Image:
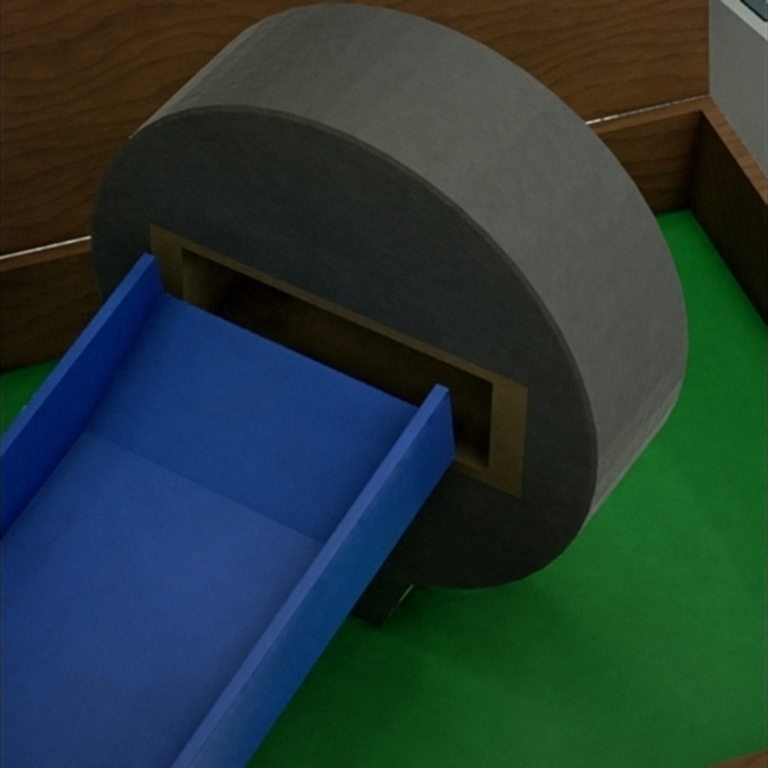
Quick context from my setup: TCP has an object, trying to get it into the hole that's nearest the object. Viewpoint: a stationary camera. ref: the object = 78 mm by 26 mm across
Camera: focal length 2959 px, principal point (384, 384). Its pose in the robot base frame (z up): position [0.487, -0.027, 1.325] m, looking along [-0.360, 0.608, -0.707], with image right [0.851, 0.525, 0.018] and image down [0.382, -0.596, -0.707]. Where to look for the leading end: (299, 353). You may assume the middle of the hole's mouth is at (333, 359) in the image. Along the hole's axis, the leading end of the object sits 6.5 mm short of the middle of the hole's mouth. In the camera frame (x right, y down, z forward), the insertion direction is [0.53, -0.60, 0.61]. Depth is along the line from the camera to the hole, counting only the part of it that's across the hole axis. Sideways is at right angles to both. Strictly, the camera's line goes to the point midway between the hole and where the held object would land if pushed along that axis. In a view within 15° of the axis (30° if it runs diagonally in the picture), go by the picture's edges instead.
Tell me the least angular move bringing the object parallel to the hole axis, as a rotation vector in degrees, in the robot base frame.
[-12, 0, 0]
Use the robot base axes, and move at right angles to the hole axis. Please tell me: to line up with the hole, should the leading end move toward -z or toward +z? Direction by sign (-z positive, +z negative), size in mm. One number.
+5
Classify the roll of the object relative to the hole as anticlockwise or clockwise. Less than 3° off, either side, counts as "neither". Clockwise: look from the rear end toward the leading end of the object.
neither
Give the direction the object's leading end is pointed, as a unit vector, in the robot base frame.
[-0.01, 0.98, 0.20]
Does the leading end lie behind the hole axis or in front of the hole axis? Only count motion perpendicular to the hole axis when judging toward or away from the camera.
In front
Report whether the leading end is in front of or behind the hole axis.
In front
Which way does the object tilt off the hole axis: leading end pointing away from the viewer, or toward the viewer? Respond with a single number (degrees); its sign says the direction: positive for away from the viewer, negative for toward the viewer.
-10
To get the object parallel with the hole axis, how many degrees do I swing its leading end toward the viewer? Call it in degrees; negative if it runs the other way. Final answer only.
-10
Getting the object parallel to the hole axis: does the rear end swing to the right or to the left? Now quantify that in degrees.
Left, 6°
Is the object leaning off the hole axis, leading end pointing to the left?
Yes
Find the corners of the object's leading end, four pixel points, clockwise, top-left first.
(144, 251), (449, 388), (456, 455), (160, 320)
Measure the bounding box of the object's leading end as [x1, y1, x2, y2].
[144, 251, 456, 455]
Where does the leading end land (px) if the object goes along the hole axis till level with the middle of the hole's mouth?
(315, 335)
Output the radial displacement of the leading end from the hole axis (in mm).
7 mm
